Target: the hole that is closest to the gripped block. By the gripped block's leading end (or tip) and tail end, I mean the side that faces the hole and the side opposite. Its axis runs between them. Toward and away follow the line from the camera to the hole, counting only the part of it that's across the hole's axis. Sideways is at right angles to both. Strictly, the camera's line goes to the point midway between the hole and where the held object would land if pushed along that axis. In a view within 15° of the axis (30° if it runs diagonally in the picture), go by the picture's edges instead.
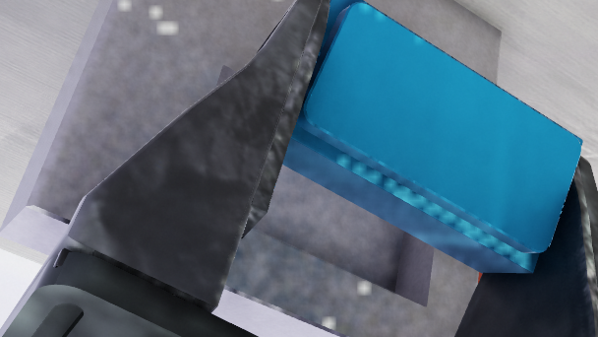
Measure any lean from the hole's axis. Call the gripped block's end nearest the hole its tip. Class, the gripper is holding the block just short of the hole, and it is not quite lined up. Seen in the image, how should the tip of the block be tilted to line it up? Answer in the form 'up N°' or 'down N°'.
down 7°

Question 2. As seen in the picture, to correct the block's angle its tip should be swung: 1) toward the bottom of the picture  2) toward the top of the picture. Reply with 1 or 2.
1

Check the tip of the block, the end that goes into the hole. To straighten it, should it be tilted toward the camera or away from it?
Toward the camera

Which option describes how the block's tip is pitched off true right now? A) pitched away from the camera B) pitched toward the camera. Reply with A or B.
A

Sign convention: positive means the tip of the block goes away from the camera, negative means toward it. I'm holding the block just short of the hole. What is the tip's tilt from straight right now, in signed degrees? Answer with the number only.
17

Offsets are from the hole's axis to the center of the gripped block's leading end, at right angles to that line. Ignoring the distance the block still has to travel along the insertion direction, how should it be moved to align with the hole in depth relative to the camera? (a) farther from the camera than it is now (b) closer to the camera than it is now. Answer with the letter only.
b

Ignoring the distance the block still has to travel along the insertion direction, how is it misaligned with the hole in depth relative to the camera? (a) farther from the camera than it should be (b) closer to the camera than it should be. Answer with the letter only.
a

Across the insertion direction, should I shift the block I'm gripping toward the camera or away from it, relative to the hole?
I should shift it toward the camera.

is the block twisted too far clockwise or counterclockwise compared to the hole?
clockwise

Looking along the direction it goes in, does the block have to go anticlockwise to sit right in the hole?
Yes

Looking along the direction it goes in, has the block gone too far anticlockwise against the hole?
No
